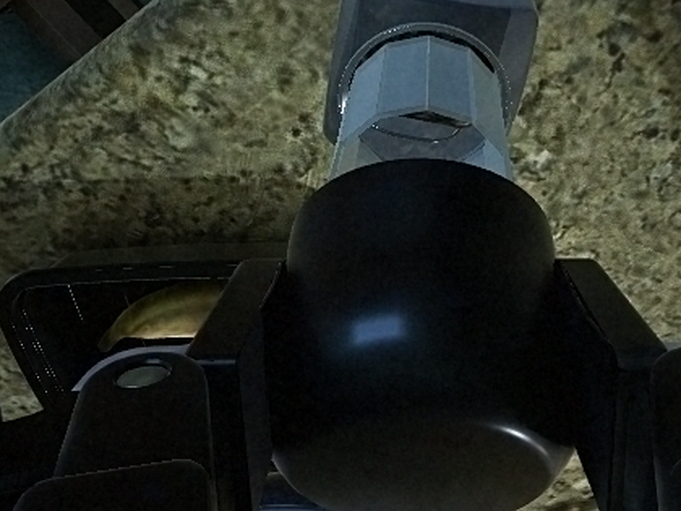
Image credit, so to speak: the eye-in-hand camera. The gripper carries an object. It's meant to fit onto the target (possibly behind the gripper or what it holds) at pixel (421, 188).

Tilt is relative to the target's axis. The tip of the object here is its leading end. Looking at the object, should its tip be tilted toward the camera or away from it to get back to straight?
away

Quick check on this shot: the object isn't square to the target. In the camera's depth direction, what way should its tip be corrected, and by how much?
Away from the camera, 12°

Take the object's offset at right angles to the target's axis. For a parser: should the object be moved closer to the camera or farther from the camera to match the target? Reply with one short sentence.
It should be moved farther from the camera.

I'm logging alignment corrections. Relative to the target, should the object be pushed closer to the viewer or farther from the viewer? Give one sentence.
It should be pushed farther from the viewer.
